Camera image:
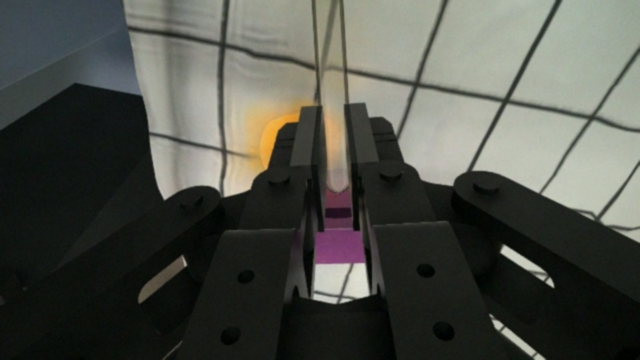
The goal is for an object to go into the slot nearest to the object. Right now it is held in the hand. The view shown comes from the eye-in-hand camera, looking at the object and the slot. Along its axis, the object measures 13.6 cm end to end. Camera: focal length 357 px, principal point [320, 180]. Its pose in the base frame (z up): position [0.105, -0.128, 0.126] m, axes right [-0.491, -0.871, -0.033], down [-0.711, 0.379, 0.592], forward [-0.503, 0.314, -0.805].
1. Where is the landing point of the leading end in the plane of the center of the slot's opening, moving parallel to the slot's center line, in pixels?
[339, 221]
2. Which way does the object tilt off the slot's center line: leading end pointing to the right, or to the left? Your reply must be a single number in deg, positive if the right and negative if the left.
0
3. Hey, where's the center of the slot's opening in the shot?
[339, 212]
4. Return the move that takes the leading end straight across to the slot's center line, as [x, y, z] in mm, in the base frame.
[0.1, 0.2, -5.2]
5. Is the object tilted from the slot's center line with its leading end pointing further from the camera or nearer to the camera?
Nearer
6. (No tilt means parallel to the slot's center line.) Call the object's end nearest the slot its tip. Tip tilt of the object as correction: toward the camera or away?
As correction, the tip should be tilted 13° away from the camera.
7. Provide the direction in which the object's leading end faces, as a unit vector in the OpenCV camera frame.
[0.07, 0.92, 0.40]
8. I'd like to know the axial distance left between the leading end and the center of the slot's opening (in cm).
1.4 cm
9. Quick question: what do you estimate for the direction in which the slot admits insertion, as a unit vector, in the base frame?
[-0.90, 0.43, 0.00]
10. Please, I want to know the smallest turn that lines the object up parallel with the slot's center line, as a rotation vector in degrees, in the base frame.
[-5, -11, -1]
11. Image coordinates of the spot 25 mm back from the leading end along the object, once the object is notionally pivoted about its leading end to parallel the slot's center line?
[335, 132]
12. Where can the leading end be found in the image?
[338, 193]
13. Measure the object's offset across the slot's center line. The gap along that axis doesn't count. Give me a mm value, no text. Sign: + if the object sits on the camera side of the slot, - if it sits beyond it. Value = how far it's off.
5
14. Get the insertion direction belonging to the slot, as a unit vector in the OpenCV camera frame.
[0.07, 0.81, 0.59]
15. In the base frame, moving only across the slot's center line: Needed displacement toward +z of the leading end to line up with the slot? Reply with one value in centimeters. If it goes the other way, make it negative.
-0.5
